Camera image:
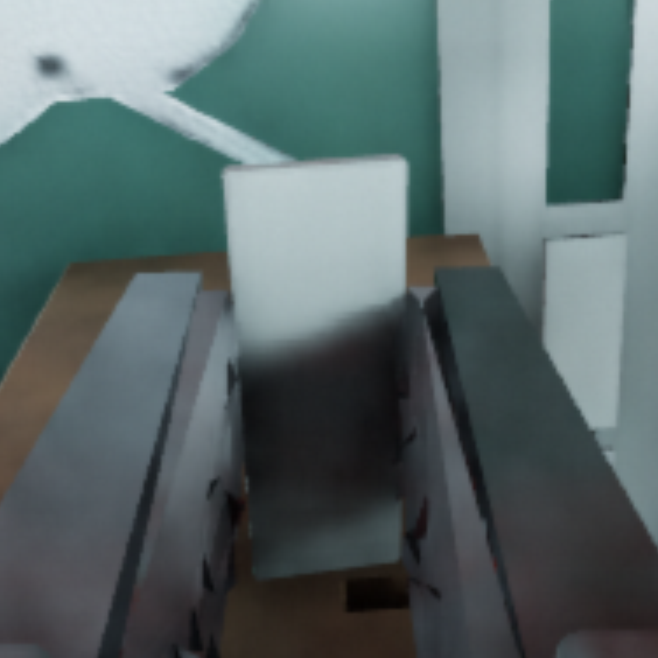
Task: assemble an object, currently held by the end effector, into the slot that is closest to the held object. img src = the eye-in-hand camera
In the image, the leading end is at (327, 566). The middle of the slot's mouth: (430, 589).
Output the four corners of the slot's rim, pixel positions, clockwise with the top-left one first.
(339, 579), (516, 567), (525, 599), (341, 612)
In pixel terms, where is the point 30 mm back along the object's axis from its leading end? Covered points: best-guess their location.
(316, 193)
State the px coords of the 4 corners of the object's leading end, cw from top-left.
(252, 569), (396, 550), (401, 563), (254, 582)
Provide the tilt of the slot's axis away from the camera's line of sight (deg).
50°
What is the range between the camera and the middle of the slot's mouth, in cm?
7.7 cm
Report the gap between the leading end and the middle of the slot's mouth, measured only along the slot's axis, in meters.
0.0003 m
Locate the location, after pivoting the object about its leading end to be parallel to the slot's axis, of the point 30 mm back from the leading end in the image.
(290, 191)
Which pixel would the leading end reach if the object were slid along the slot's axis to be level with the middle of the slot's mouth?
(327, 569)
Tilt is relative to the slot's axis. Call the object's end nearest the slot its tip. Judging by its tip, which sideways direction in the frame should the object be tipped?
Right
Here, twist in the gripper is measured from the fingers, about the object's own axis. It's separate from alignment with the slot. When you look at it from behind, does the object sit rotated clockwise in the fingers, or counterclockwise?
counterclockwise
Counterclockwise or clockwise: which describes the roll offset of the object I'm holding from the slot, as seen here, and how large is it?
Counterclockwise, 9°.
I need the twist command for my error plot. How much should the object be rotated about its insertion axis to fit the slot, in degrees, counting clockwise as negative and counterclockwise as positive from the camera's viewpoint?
-9°
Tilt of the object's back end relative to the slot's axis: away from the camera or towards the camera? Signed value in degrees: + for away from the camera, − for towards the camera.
-1
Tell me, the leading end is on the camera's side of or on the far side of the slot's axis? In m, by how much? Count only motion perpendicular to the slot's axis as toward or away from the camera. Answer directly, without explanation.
far side, 0.0031 m
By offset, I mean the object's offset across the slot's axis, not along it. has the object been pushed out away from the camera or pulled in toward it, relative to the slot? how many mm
pushed out away from the camera, 3.1 mm
